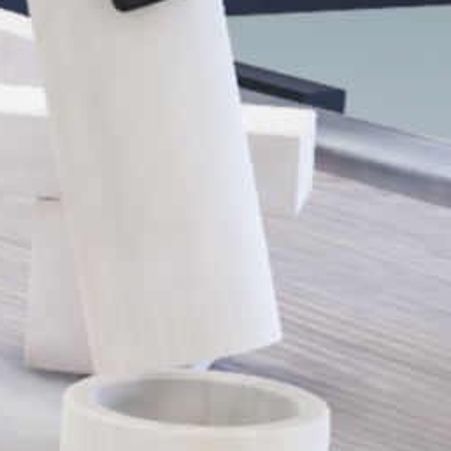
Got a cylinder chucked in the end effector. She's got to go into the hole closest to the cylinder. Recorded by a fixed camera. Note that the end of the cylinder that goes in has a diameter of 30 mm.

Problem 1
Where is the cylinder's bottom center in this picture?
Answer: (188, 355)

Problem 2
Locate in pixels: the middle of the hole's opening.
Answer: (197, 398)

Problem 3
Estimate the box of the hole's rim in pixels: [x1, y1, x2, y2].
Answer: [92, 373, 302, 424]

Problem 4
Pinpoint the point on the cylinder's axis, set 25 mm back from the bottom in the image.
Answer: (159, 199)

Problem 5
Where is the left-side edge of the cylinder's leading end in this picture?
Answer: (95, 372)

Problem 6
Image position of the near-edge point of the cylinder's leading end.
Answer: (184, 365)

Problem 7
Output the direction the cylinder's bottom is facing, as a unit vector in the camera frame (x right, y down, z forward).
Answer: [0.18, 0.98, 0.09]

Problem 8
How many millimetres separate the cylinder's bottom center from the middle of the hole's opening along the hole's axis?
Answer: 7.0 mm

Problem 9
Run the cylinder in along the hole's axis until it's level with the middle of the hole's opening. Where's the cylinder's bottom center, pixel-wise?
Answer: (185, 398)

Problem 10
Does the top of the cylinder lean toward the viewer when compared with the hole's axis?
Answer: No

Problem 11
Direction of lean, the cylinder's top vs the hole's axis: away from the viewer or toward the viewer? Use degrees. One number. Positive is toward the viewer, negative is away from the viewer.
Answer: -8

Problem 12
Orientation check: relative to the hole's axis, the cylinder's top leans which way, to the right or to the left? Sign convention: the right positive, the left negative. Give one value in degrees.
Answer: -14
